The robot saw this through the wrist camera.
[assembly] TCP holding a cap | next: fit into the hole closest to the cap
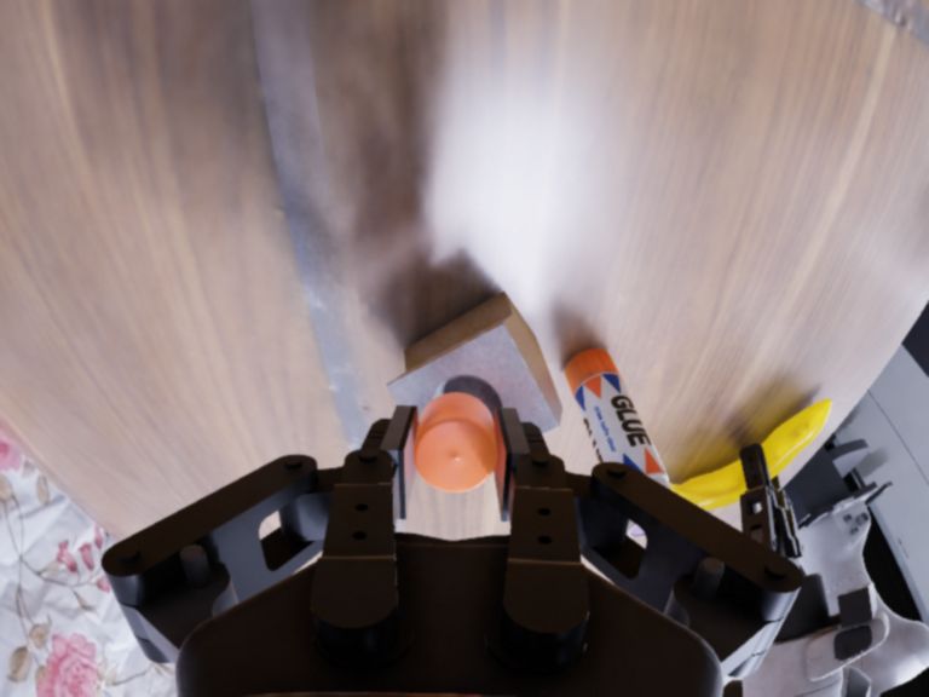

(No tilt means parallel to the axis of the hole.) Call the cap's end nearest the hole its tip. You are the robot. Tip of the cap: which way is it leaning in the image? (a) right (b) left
b
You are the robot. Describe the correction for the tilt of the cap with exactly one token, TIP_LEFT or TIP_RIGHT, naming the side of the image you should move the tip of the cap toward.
TIP_RIGHT
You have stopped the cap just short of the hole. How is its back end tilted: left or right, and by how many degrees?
Right, 15°
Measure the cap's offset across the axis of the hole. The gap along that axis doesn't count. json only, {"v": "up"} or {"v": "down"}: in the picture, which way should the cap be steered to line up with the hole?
{"v": "up"}
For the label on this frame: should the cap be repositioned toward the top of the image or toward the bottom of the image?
Top
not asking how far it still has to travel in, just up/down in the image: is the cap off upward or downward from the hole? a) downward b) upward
a
